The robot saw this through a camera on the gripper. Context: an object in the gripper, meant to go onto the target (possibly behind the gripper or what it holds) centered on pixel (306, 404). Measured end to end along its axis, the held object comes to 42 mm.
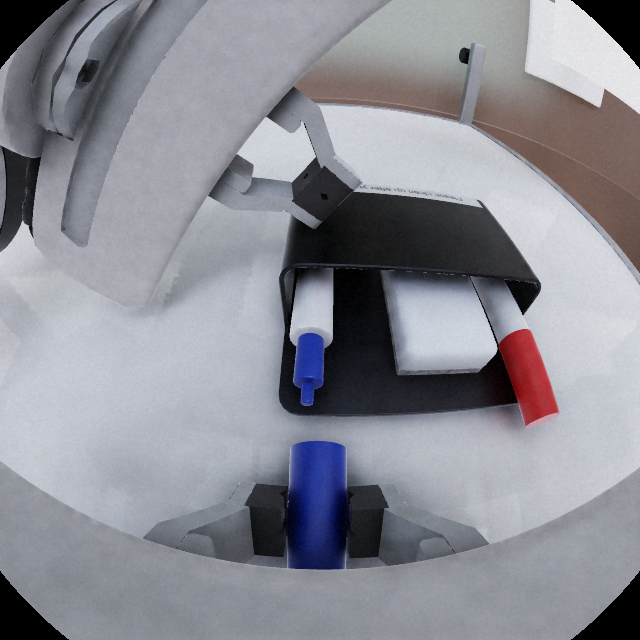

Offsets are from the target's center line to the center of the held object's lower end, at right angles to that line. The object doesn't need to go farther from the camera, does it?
No, it doesn't.
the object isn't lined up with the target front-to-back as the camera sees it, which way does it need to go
forward, toward the camera
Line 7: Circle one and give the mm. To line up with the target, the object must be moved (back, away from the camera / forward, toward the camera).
Forward, toward the camera, 1.9 mm
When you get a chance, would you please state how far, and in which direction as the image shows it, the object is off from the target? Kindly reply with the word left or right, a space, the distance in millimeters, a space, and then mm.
right 4.6 mm
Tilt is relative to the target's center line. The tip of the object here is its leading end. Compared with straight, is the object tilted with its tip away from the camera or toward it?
It's tilted with its tip away from the camera.
